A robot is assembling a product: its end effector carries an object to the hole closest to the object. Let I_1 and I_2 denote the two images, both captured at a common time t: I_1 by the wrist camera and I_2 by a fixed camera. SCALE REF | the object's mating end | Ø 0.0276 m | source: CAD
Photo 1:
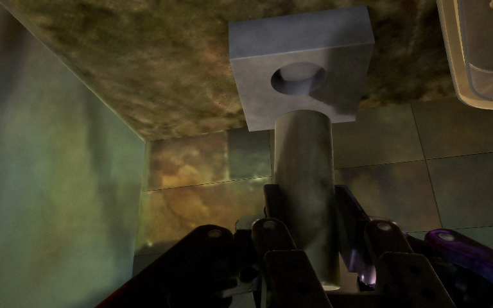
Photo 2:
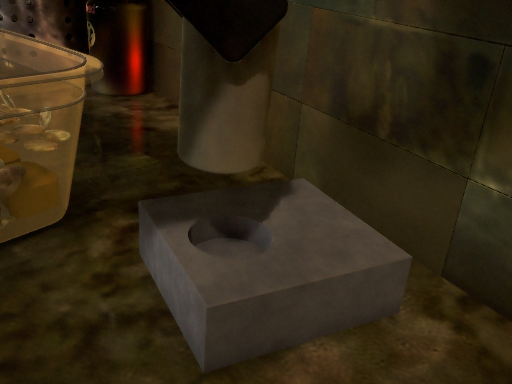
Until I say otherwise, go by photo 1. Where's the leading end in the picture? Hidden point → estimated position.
(302, 123)
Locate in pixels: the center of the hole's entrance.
(298, 79)
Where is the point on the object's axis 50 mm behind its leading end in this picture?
(304, 221)
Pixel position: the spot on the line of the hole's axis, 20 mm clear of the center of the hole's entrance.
(302, 110)
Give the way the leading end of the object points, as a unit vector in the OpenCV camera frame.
[0.05, -0.90, 0.42]
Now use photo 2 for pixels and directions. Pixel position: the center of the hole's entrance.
(230, 234)
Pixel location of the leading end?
(220, 155)
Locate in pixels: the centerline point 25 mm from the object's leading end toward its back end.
(226, 79)
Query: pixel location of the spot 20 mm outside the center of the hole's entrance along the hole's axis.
(234, 183)
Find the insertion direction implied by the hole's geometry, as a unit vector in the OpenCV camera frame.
[-0.08, 0.91, 0.42]
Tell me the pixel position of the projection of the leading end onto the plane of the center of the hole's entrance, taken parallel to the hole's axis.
(216, 238)
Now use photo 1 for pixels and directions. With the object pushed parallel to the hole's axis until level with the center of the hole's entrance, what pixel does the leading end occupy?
(296, 73)
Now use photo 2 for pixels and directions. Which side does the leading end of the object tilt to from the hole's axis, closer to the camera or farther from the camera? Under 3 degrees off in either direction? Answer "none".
Farther
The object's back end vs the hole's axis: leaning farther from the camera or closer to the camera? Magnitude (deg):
Closer, 4 degrees
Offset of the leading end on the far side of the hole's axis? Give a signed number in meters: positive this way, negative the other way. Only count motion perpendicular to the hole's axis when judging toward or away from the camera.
-0.003
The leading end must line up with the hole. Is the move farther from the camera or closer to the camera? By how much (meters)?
Farther, 0.003 m
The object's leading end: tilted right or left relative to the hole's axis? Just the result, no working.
Left
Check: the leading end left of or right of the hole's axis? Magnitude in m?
Left, 0.005 m
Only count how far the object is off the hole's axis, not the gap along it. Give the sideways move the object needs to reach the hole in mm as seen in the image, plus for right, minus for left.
+5 mm
